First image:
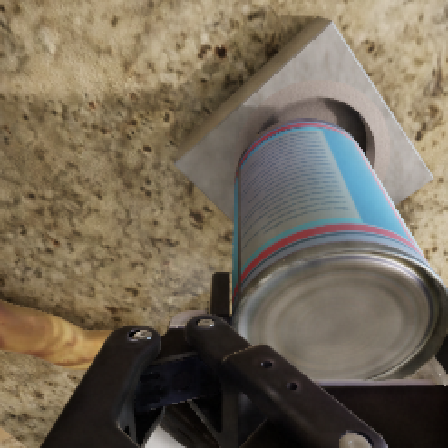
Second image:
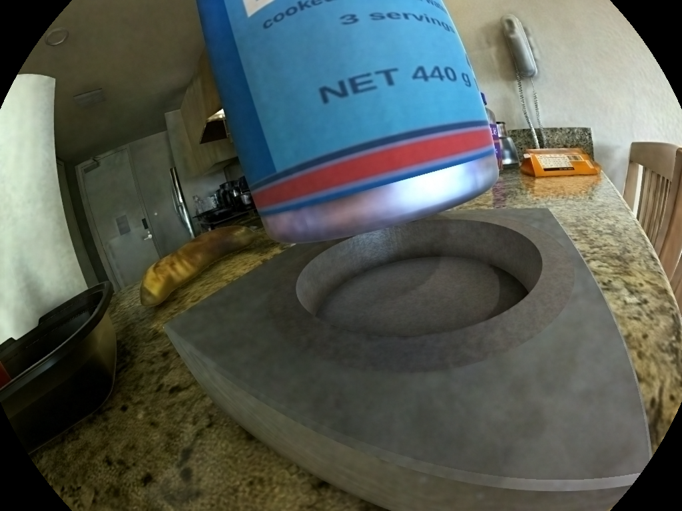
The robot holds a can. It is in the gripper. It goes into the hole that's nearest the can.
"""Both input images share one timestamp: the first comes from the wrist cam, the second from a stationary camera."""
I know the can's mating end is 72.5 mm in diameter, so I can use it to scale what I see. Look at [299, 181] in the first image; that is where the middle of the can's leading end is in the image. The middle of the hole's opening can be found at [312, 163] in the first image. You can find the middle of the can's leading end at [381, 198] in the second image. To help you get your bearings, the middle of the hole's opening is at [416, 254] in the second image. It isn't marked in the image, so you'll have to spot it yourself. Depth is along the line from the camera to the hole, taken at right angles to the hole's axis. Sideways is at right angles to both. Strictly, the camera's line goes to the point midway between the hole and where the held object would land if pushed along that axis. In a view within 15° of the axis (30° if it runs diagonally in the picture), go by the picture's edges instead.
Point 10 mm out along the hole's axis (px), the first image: [315, 169]
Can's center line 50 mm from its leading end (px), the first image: [312, 231]
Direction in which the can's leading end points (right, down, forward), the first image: [-0.03, -0.60, 0.80]
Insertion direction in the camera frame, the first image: [-0.05, -0.54, 0.84]
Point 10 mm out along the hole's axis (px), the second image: [412, 222]
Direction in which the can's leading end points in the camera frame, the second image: [0.30, 0.90, 0.33]
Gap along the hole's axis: 1.74 cm
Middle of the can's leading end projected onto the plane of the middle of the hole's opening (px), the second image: [390, 249]
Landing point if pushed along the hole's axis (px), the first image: [295, 169]
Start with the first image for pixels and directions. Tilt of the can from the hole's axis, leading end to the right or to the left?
Right
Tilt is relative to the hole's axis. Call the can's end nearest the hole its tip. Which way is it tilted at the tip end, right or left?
right
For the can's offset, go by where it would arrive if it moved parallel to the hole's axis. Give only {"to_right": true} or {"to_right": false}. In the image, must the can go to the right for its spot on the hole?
{"to_right": true}
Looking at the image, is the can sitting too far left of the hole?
Yes
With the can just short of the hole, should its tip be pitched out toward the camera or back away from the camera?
Back away from the camera
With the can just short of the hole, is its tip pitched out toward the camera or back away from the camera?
Out toward the camera
